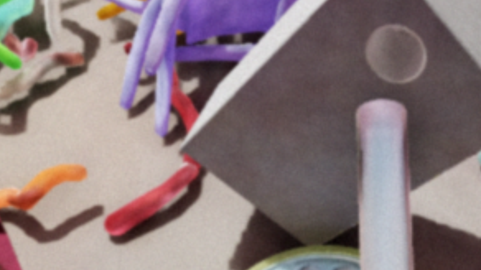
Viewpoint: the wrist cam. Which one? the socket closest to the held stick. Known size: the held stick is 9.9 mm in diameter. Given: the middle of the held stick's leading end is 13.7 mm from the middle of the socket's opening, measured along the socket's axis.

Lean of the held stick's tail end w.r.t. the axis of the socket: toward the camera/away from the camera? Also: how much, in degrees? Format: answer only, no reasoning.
away, 22°

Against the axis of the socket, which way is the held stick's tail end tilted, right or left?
right

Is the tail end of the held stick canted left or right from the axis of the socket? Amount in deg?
right, 19°

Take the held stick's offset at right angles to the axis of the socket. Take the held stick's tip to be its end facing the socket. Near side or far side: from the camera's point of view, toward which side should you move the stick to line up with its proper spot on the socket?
Near side

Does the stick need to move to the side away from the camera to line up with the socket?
No

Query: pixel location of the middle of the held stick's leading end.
(381, 112)

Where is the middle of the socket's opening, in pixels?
(395, 55)

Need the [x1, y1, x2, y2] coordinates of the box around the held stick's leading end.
[356, 99, 406, 124]

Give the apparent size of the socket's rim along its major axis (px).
57 px

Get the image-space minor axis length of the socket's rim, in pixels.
51 px

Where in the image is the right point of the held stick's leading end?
(405, 114)

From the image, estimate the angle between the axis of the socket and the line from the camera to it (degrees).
32°

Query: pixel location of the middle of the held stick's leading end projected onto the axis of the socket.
(382, 94)

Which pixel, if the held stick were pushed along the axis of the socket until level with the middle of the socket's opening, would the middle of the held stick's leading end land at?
(394, 73)
